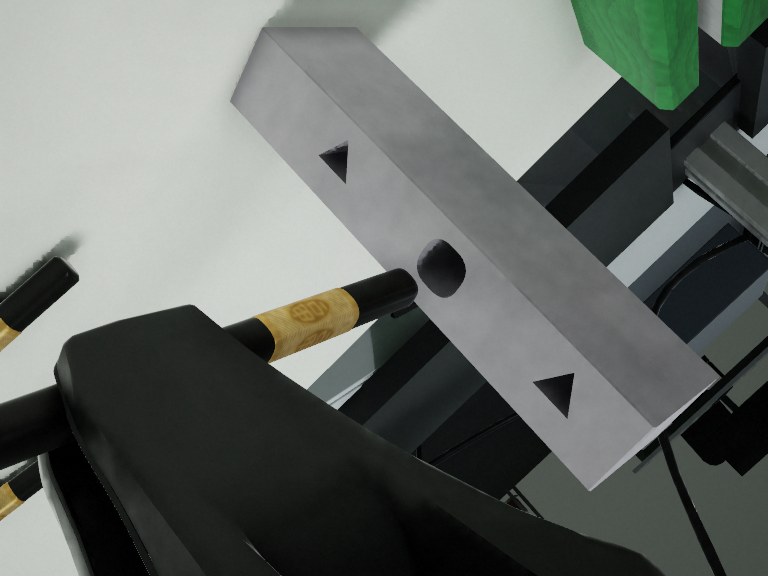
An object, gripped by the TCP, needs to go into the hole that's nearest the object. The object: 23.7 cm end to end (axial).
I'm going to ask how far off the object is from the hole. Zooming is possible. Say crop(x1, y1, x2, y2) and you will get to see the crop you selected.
crop(290, 190, 490, 390)
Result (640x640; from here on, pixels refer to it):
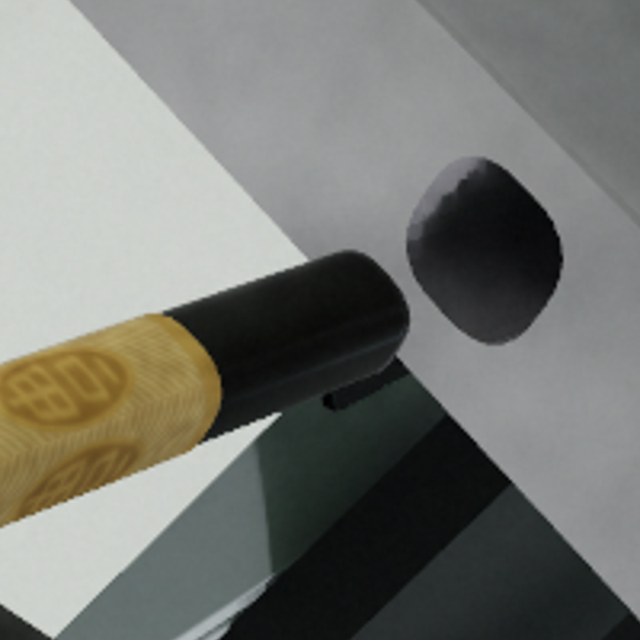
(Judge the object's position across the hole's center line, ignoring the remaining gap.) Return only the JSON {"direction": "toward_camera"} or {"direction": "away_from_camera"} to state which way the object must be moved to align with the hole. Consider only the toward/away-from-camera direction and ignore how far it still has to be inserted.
{"direction": "toward_camera"}
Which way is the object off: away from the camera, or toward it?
away
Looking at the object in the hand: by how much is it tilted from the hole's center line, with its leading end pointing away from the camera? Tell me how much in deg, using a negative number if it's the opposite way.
1
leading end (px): [365, 309]
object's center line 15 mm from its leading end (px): [194, 373]
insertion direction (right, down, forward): [0.63, -0.21, 0.75]
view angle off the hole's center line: 38°
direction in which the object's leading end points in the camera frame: [0.62, -0.22, 0.75]
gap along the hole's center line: 8.7 mm
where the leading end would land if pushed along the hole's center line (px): [455, 278]
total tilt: 1°
